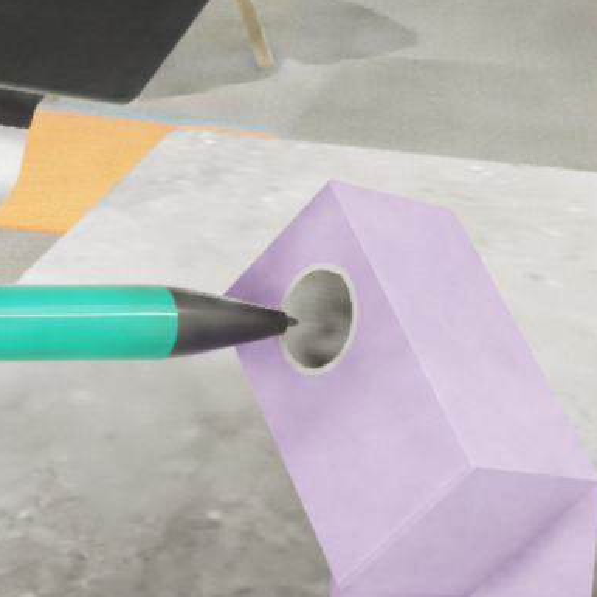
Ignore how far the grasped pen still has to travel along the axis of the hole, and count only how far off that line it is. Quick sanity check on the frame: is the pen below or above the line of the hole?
Below
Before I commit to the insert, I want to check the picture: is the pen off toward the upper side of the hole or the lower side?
It's off toward the lower side in the picture.
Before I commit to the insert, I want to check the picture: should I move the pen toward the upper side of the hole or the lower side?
Move it toward the upper side in the picture.
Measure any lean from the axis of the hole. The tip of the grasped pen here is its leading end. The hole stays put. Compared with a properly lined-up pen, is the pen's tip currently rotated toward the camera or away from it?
The tip is rotated 7° toward the camera.
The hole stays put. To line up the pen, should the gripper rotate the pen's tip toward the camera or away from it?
Rotate the tip 7° away from the camera.
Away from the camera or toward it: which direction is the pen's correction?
Toward the camera.
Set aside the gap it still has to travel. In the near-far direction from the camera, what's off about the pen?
It's too far from the camera.
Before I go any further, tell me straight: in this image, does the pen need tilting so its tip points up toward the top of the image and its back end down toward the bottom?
No
